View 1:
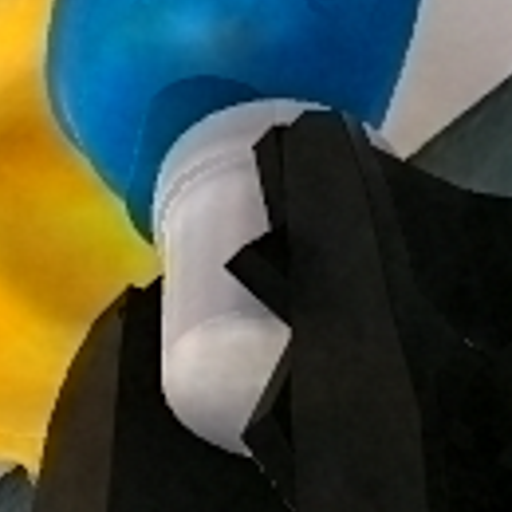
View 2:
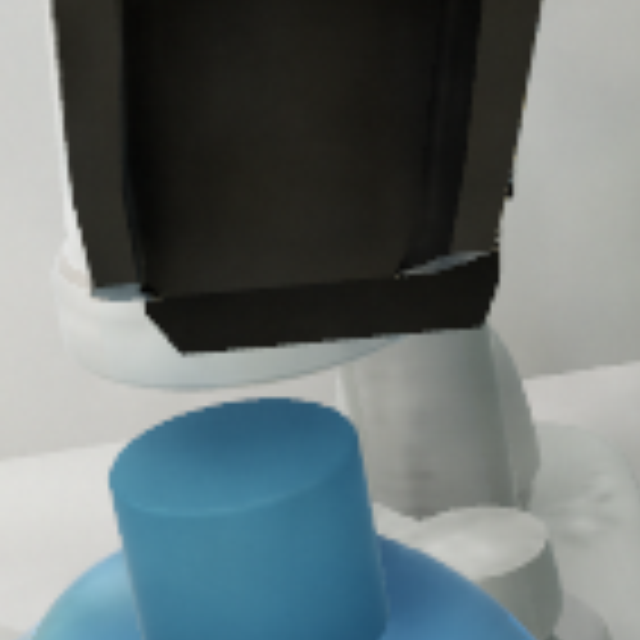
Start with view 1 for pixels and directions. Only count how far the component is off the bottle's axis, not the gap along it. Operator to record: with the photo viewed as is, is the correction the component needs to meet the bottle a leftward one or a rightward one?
Leftward
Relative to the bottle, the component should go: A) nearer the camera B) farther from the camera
B
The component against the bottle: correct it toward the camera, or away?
away
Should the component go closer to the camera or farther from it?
Farther
